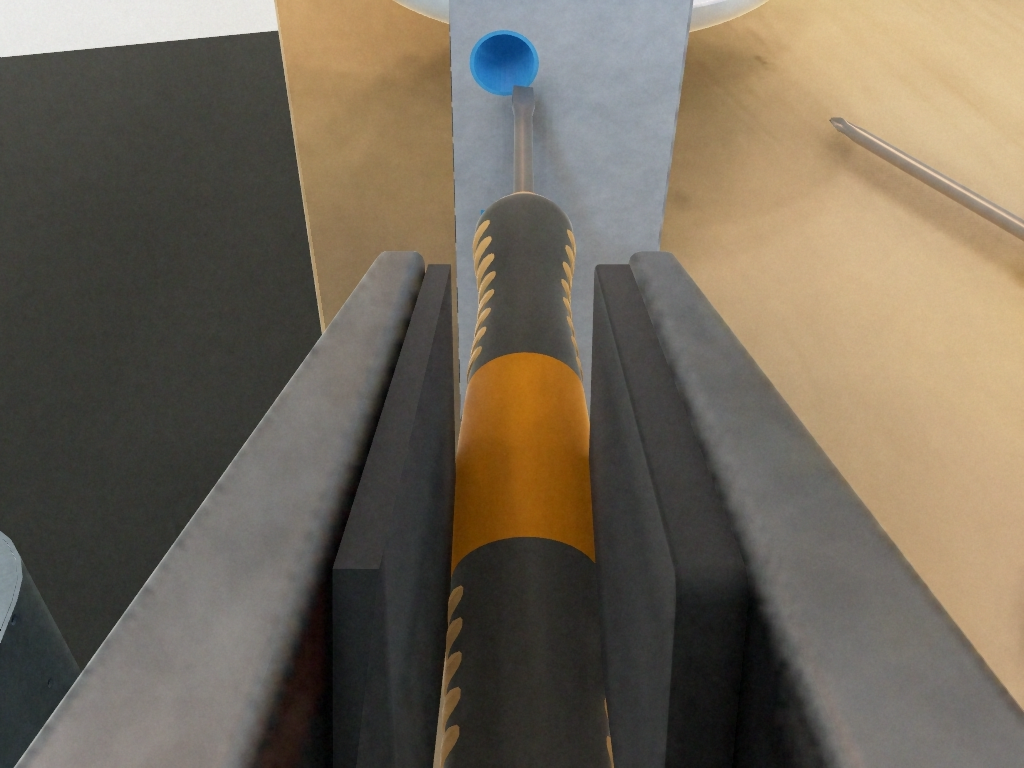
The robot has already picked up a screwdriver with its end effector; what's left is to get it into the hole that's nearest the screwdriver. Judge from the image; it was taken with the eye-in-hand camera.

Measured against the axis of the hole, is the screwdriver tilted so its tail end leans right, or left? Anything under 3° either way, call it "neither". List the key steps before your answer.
Leading end at (523, 88)
50 mm back along its center line: (525, 273)
If it were straight, that would be at (521, 278)
The difference has a component of 3.8 px right
At about 8.12 px/mm, that's 3.8 / 8.12 = 0.5 mm
Its tail end leans asin(0.5 / 50) = 1° that way, so its leading end points left
Answer: neither
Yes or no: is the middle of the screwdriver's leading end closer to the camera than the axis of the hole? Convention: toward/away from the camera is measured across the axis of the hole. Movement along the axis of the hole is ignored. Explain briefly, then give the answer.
Leading end at (523, 88), hole at (504, 63)
Gap along the axis ≈ 3.3 mm
Pushed straight in, it lands at (523, 78)
Its miss has a component of 14.7 px farther from the camera
Scale that way ≈ 5.85 px/mm
Offset = 14.7 / 5.85 = 2.5 mm
Answer: No
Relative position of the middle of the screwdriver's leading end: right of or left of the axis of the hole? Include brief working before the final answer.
Leading end at (523, 88), hole at (504, 63)
Gap along the axis ≈ 3.3 mm
Pushed straight in, it lands at (523, 78)
Its miss has a component of 19.3 px right
Scale that way ≈ 6.23 px/mm
Offset = 19.3 / 6.23 = 3.1 mm
Answer: Right
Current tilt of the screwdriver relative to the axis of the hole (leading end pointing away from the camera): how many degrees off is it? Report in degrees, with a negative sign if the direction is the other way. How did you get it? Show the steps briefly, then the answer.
If it were straight, the screwdriver would be seen about 27° from end-on
It's seen about 26° from end-on
Its tail end leans 27 - 26 = 1° closer to the camera, so its leading end points farther from the camera
Answer: 1
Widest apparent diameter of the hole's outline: 61 px
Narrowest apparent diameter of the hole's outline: 57 px
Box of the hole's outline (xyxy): [473, 34, 534, 91]
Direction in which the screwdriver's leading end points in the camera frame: [0.00, -0.67, 0.74]
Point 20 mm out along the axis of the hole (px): (501, 125)
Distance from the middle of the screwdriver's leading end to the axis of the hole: 4.0 mm
